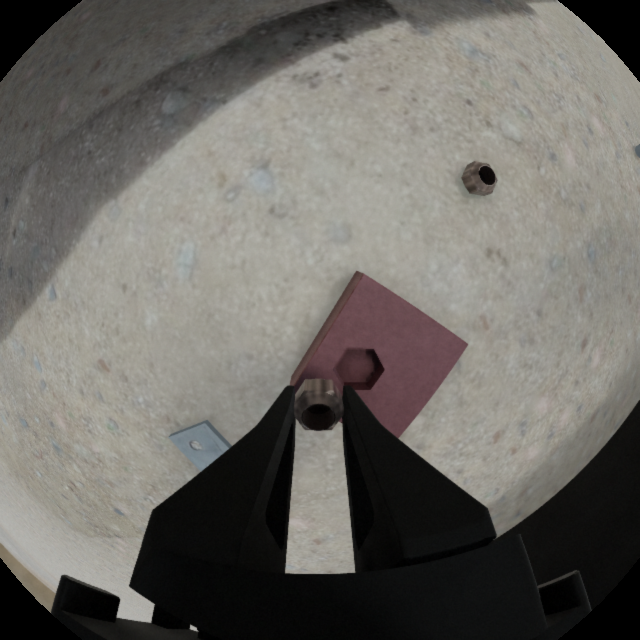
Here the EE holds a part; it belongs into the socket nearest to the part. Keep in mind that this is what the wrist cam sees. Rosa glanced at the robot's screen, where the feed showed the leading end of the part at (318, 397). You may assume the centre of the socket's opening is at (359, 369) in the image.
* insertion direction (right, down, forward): [0.00, -0.23, 0.97]
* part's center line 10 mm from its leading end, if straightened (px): (318, 409)
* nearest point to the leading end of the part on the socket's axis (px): (366, 391)
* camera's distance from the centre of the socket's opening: 14.1 cm
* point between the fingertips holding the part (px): (318, 396)
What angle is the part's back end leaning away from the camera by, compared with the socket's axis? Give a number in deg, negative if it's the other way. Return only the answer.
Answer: 1
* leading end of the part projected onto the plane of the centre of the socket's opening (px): (318, 374)
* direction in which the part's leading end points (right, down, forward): [-0.01, -0.25, 0.97]
